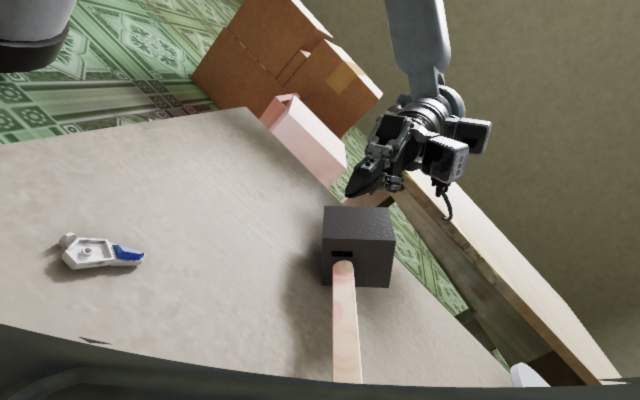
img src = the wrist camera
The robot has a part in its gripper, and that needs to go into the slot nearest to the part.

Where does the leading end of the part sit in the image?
(342, 262)
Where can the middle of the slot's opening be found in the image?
(341, 253)
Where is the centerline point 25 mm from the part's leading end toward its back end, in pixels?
(343, 286)
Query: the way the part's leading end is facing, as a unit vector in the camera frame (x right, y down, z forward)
[0.04, -0.47, 0.88]
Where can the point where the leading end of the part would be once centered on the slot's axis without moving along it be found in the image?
(342, 260)
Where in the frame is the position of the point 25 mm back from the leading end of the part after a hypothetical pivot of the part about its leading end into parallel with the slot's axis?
(343, 287)
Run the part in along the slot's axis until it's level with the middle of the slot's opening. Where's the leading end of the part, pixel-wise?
(342, 255)
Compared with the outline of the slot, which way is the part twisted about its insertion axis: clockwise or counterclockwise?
It's twisted counterclockwise.
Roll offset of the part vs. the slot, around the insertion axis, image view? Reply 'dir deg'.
ccw 11
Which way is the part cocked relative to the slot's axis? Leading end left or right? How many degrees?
0°
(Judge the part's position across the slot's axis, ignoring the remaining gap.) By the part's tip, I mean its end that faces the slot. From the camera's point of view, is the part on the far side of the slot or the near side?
The far side
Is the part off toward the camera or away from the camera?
away from the camera
